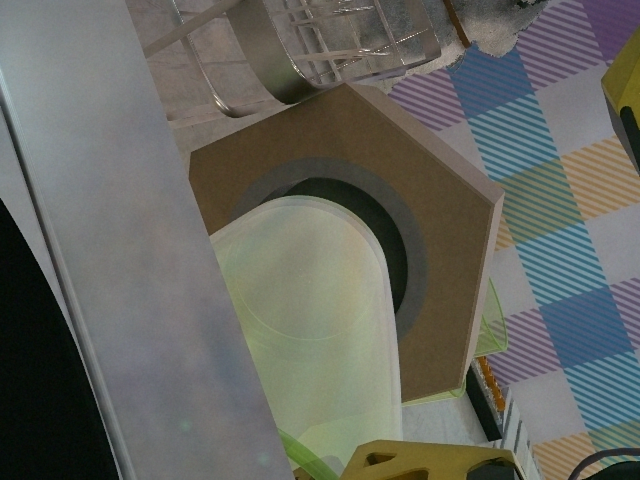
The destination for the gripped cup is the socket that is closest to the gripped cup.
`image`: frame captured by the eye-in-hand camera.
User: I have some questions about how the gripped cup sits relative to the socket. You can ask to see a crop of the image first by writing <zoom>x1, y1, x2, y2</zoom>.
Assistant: <zoom>130, 50, 490, 410</zoom>
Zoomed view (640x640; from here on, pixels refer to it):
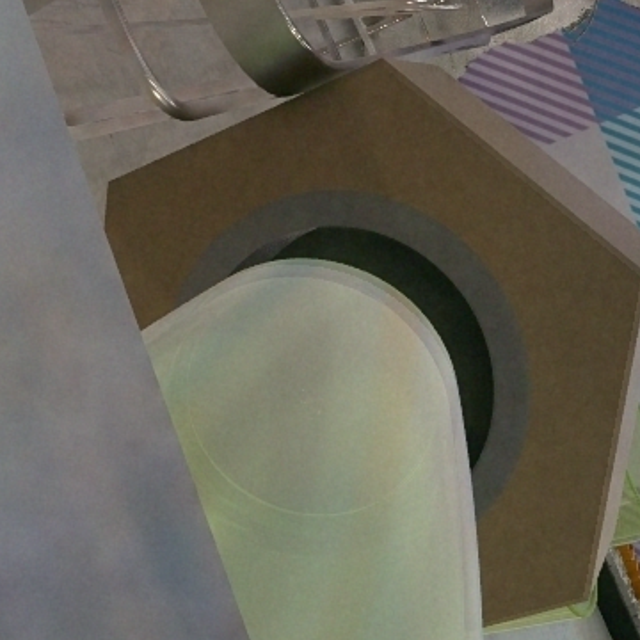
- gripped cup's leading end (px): [311, 398]
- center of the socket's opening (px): [338, 384]
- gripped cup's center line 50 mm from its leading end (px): [253, 520]
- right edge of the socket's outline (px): [494, 395]
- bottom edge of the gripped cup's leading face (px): [316, 529]
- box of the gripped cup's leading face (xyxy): [168, 257, 458, 529]
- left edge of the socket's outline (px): [195, 373]
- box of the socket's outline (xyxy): [196, 226, 493, 535]
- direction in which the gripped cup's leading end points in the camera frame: [0.17, -0.34, 0.92]
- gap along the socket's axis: 17 mm
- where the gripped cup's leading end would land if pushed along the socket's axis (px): [338, 381]

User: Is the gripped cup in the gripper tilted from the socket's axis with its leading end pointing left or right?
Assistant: left

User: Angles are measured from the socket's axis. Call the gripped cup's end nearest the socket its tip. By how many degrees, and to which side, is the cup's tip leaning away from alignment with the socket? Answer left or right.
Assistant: 9 degrees, left

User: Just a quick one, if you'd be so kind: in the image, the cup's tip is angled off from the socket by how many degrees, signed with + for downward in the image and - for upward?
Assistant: -10°

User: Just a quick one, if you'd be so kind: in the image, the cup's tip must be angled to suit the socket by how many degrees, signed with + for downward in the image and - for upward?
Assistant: +10°

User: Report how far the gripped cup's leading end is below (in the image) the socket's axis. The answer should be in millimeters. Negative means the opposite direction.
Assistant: -1
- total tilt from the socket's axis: 14 deg
